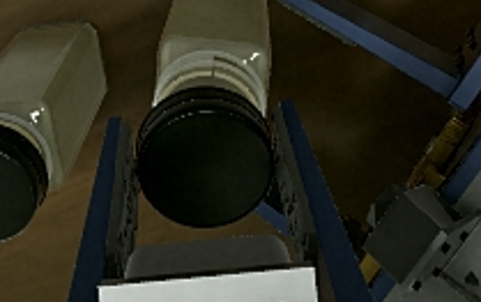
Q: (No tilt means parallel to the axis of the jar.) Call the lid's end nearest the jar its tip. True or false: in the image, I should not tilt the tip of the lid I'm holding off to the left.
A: True
